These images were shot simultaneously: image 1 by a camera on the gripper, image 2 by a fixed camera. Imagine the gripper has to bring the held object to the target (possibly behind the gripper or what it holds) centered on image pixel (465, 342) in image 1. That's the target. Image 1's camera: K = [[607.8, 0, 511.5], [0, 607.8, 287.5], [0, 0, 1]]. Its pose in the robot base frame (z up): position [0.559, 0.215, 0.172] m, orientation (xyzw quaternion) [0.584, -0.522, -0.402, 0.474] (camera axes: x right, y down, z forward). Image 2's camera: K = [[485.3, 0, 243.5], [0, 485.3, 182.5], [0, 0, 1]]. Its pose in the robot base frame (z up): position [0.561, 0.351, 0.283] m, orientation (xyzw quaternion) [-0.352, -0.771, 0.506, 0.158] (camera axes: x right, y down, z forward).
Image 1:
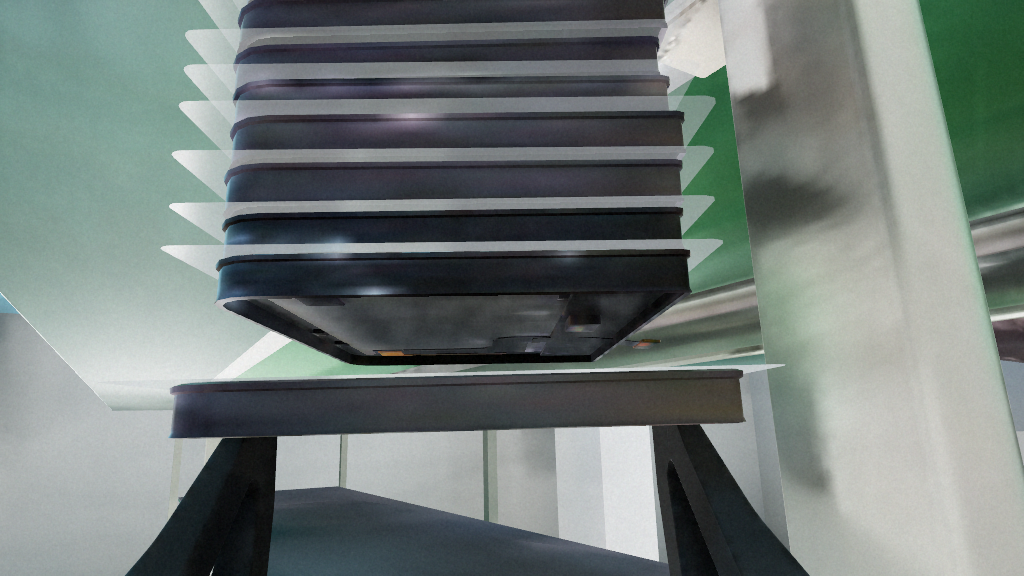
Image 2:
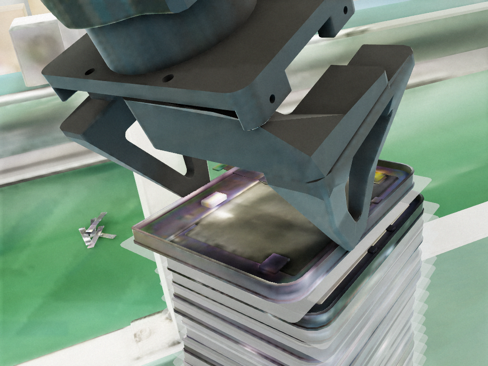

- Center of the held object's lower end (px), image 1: (467, 393)
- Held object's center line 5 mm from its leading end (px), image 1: (467, 414)
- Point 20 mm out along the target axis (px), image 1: (465, 416)
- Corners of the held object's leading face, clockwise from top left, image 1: (88, 381), (793, 363), (616, 398), (330, 406)
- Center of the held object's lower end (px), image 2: (284, 210)
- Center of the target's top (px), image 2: (303, 222)
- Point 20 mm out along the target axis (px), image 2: (301, 189)
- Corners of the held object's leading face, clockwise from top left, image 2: (117, 245), (278, 148), (433, 178), (295, 325)
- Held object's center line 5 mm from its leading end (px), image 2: (283, 201)
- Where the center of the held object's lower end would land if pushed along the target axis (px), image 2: (286, 235)
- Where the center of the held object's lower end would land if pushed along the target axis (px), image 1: (466, 334)
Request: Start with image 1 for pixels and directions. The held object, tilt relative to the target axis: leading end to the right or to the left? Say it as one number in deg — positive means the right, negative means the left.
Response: 0
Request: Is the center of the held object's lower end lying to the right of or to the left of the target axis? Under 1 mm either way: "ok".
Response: ok
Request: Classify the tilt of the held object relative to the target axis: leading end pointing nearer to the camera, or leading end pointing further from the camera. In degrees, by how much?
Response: Nearer, 1°
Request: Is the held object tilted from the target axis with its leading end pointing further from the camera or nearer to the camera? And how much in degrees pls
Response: Nearer, 1°
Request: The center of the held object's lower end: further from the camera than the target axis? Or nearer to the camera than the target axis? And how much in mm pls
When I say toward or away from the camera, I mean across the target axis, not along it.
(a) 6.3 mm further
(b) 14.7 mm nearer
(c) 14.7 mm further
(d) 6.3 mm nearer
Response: b
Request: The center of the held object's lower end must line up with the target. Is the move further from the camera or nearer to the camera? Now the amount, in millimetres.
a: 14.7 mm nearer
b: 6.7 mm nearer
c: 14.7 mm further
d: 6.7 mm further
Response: c
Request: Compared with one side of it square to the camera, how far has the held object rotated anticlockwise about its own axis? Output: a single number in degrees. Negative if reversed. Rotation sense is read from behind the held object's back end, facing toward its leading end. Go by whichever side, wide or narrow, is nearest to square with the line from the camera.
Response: 2
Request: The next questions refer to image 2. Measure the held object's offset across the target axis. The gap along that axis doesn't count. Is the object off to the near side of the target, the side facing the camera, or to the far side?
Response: near
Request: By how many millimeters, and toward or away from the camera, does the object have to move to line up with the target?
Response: 11.3 mm away from the camera.
